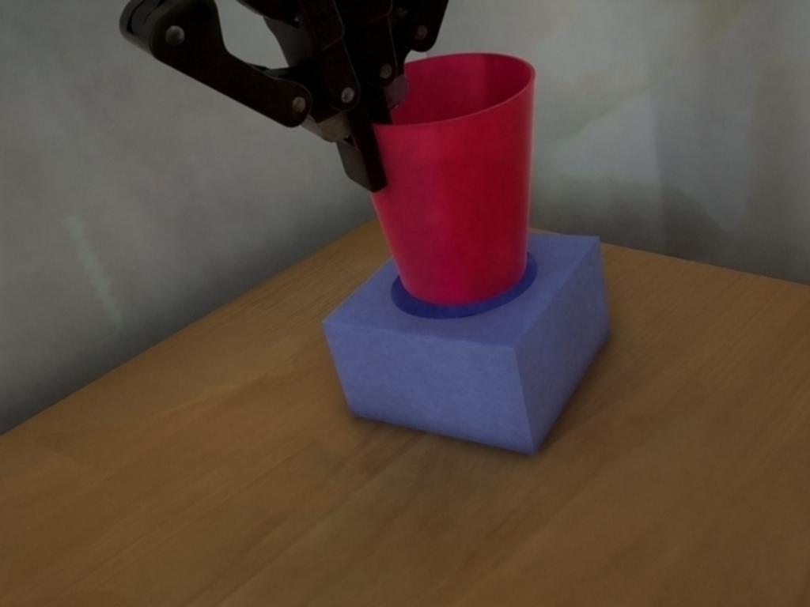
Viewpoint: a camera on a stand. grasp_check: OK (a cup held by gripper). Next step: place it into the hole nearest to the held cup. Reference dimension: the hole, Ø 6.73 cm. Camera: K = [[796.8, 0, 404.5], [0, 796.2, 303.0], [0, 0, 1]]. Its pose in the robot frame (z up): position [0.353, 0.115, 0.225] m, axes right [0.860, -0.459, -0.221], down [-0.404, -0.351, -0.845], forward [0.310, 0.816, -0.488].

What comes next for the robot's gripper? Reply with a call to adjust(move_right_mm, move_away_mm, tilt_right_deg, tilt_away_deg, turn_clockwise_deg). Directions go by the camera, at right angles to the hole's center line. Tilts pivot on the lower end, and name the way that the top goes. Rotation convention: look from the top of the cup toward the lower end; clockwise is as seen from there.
adjust(-0.9, -0.8, -3, 4, 0)

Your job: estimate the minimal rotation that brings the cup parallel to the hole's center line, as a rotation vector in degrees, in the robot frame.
[-5, -1, 0]

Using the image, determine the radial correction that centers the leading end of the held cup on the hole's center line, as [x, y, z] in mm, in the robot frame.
[-1.2, -0.3, 0.0]

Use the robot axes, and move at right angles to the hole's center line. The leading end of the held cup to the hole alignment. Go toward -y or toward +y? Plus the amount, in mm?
0.3 mm -y

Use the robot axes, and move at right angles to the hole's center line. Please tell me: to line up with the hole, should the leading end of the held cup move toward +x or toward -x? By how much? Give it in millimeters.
1.2 mm -x

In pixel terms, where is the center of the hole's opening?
[463, 278]

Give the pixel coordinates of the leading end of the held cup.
[463, 269]

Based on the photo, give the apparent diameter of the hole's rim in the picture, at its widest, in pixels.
150

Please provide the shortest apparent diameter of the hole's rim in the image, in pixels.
71

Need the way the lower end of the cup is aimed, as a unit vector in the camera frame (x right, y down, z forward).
[0.17, 0.82, 0.55]

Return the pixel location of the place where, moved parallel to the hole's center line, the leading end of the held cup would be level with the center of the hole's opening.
[464, 276]

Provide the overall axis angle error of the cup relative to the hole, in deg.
5
